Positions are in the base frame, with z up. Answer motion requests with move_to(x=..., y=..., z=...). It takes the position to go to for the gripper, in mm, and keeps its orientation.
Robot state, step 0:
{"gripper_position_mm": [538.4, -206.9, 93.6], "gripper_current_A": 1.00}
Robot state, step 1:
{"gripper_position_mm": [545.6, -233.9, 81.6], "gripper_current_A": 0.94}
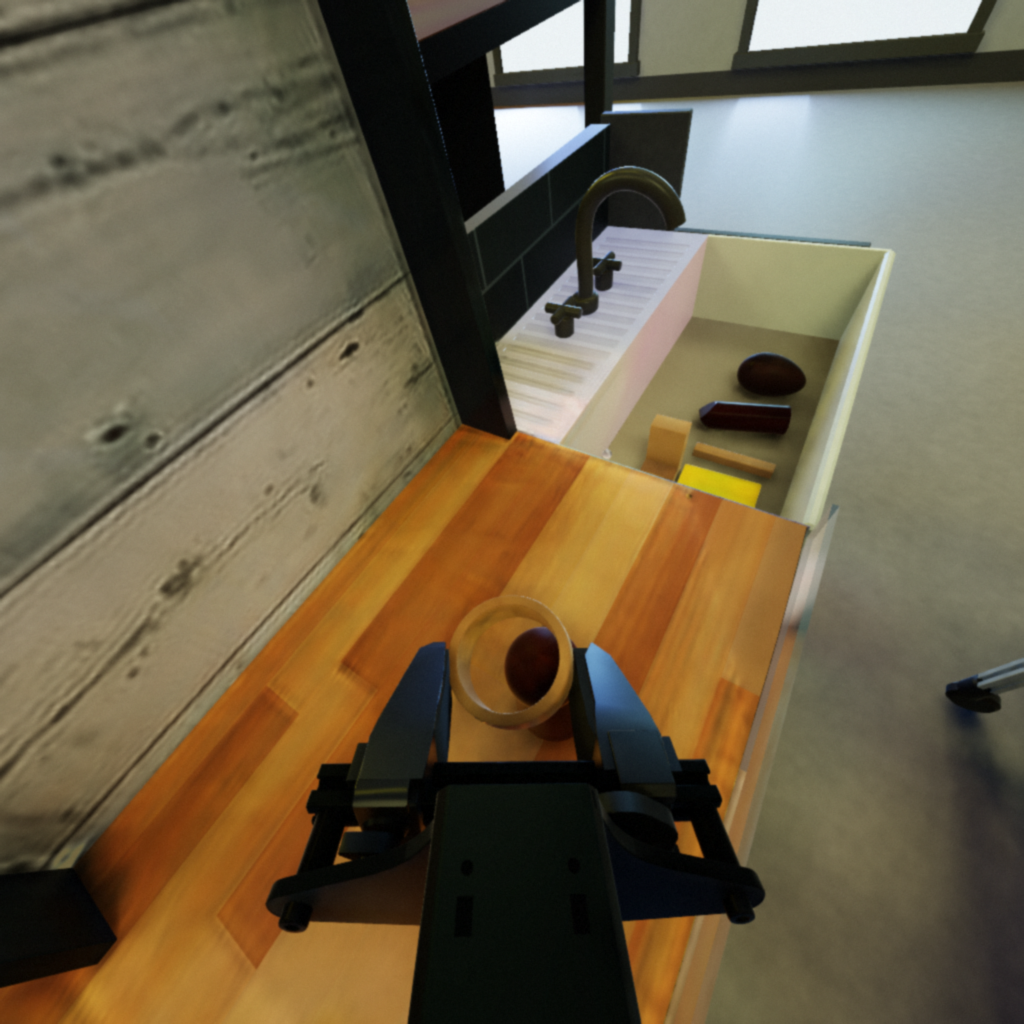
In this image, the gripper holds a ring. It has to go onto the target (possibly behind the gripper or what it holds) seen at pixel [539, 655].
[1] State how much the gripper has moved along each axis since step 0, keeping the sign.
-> [7.2, -27.0, -12.0]
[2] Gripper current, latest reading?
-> 0.94 A
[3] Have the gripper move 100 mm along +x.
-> move_to(x=645.6, y=-233.9, z=81.6)
